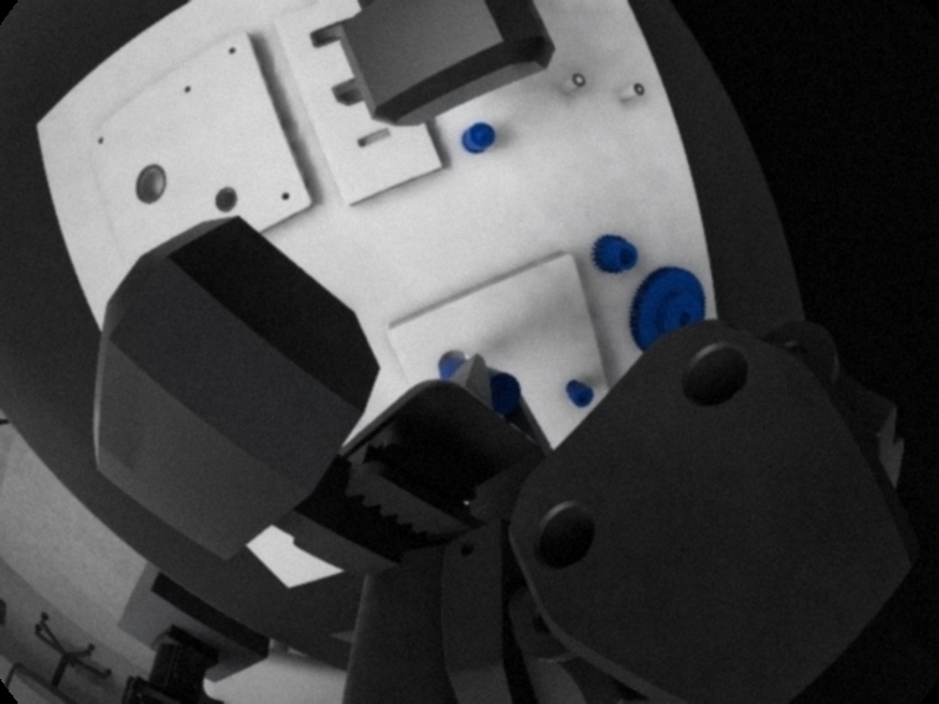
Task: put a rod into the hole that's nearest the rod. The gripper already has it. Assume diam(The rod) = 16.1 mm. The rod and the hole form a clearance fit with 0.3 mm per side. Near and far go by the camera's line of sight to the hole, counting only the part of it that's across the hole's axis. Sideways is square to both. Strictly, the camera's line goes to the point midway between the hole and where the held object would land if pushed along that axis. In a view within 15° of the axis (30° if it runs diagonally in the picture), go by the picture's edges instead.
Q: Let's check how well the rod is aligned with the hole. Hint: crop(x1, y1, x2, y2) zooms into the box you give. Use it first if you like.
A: crop(370, 300, 540, 470)
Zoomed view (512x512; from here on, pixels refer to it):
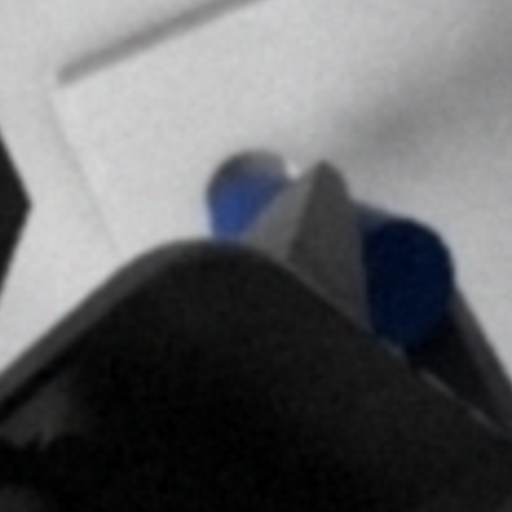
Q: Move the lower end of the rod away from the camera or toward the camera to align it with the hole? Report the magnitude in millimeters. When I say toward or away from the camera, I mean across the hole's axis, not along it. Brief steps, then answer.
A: Leading end at [257, 218], hole at [255, 196]
Gap along the axis ≈ 18.4 mm
Pushed straight in, it lands at [237, 180]
Its miss has a component of 22.4 px toward the camera
Scale that way ≈ 5.4 px/mm
Offset = 22.4 / 5.4 = 4.1 mm
So: away, 4.1 mm
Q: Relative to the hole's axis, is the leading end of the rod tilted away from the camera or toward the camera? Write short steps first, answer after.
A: Leading end at [257, 218]
30 mm back along its center line: [334, 255]
If it were straight, that would be at [297, 298]
The difference has a component of 17.2 px toward the camera
At about 6.64 px/mm, that's 17.2 / 6.64 = 2.6 mm
Its tail end leans asin(2.6 / 30) = 5° that way, so its leading end points away from the camera
So: away
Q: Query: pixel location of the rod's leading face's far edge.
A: [280, 260]
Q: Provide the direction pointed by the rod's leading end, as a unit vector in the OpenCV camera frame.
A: [-0.38, -0.12, 0.92]
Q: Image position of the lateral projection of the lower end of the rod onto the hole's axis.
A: [275, 236]
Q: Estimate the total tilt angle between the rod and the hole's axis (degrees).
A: 14°
